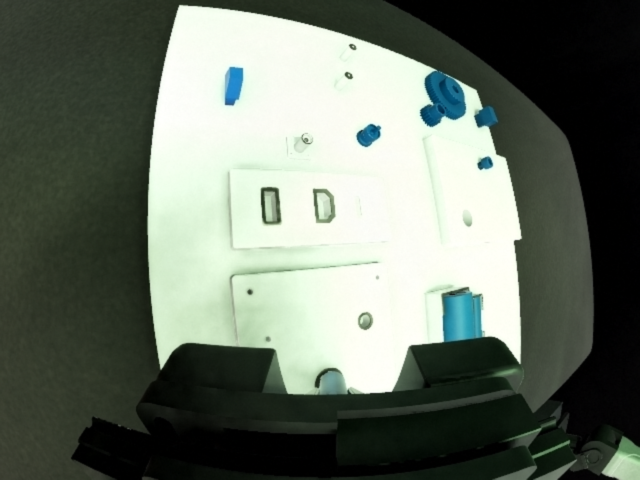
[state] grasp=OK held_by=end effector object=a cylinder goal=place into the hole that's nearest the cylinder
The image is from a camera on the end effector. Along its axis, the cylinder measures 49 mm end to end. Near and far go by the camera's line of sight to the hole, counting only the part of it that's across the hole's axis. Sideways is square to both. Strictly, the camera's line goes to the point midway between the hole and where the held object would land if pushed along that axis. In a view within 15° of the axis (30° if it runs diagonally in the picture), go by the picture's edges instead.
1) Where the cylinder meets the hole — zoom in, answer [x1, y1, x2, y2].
[270, 310, 370, 410]
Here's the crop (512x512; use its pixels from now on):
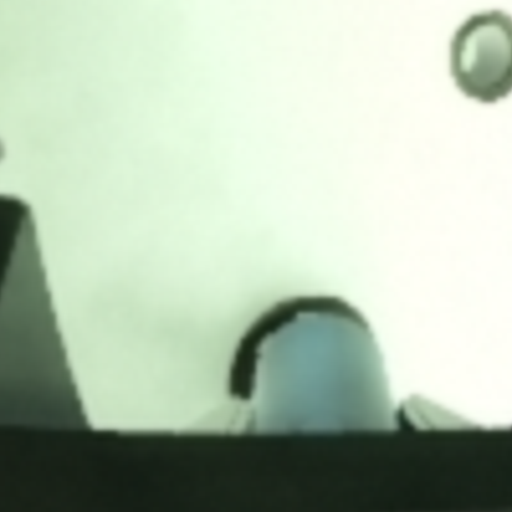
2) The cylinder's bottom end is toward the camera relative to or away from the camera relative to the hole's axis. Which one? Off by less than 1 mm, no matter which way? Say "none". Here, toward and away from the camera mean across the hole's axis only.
Toward
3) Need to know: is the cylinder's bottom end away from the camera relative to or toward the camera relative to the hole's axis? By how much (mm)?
Toward, 3.3 mm
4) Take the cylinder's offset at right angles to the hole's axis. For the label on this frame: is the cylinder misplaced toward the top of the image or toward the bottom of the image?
Top
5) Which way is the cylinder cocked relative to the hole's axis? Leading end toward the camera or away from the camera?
Away
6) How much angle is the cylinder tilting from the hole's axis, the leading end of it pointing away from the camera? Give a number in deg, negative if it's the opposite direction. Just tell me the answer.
24
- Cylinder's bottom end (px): [321, 373]
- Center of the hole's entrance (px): [307, 375]
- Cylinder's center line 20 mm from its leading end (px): [323, 422]
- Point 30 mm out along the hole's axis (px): [431, 446]
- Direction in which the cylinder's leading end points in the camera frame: [0.03, 0.20, 0.98]
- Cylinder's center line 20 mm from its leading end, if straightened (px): [405, 420]
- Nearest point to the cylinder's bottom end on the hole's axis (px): [335, 392]
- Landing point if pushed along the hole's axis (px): [293, 357]
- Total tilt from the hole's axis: 27°
